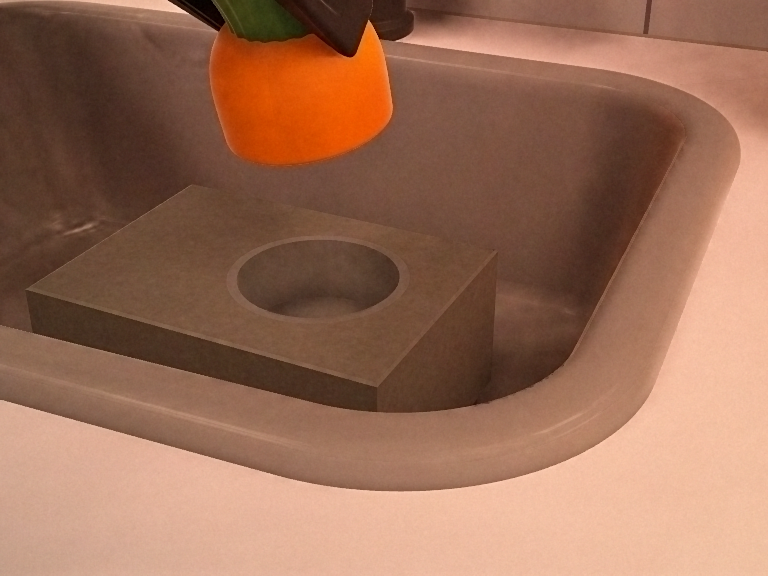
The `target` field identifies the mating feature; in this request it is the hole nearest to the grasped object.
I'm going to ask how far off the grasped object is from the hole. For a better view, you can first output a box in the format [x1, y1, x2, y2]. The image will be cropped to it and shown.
[80, 0, 550, 470]
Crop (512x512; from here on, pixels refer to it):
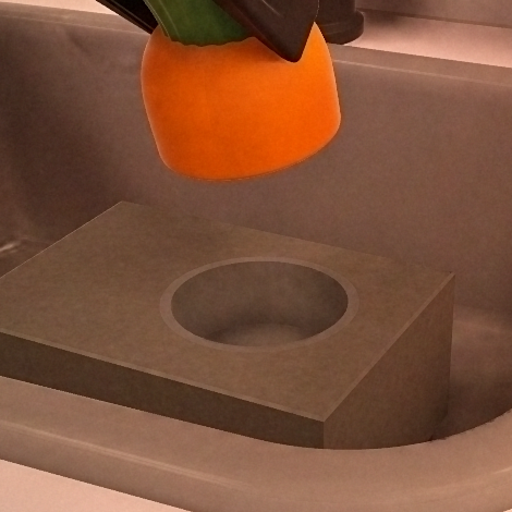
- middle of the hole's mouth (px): (258, 301)
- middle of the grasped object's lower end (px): (249, 133)
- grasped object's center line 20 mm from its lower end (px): (228, 40)
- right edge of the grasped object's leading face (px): (341, 117)
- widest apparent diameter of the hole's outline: 177 px
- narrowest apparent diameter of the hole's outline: 85 px
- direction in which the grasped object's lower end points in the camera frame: [0.16, 0.79, 0.59]
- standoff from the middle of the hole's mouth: 37.7 mm
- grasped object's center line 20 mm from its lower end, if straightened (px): (246, 34)
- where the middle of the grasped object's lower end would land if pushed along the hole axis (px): (254, 300)
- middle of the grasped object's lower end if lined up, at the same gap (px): (253, 133)
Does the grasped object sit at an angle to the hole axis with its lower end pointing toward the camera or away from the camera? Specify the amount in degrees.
away, 7°
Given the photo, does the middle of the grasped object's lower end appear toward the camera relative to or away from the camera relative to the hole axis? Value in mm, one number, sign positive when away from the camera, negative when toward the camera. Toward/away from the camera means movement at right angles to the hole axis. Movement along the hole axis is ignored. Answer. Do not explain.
0.4
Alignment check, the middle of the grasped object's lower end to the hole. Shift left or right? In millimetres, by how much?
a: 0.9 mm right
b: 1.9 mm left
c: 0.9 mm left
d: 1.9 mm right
a
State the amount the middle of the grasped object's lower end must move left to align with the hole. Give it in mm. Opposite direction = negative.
-0.9
